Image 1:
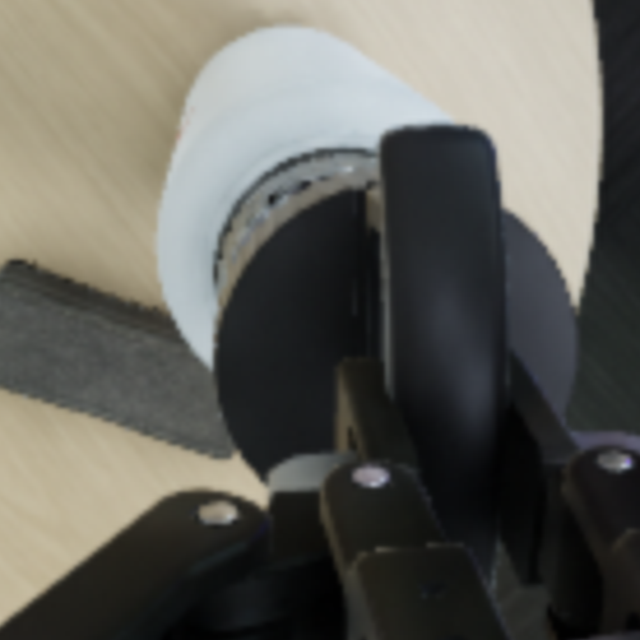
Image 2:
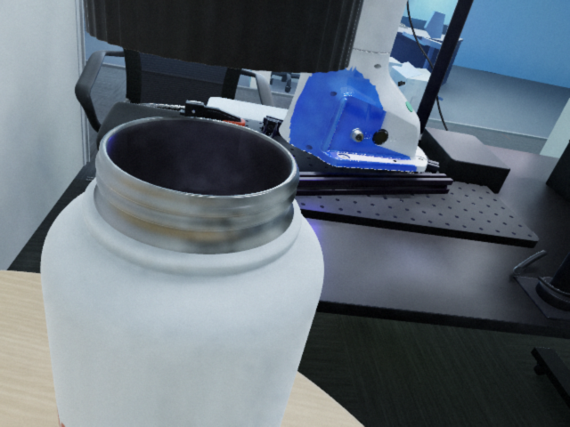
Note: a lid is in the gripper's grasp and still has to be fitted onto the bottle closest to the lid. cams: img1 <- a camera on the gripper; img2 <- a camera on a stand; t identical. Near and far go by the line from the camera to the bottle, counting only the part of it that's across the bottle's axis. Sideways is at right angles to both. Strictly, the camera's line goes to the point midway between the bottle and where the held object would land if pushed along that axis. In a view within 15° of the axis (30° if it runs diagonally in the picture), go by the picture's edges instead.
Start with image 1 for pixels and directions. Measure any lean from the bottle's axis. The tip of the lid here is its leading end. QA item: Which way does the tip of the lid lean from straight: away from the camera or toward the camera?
The tip leans 3° away from the camera.

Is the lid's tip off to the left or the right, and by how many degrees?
The left, 2°

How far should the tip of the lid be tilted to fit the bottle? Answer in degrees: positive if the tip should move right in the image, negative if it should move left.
+2°

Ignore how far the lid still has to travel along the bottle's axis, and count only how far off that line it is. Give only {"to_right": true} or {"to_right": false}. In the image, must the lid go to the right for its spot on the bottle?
{"to_right": false}

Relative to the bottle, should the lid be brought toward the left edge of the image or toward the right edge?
It should be brought toward the left edge.
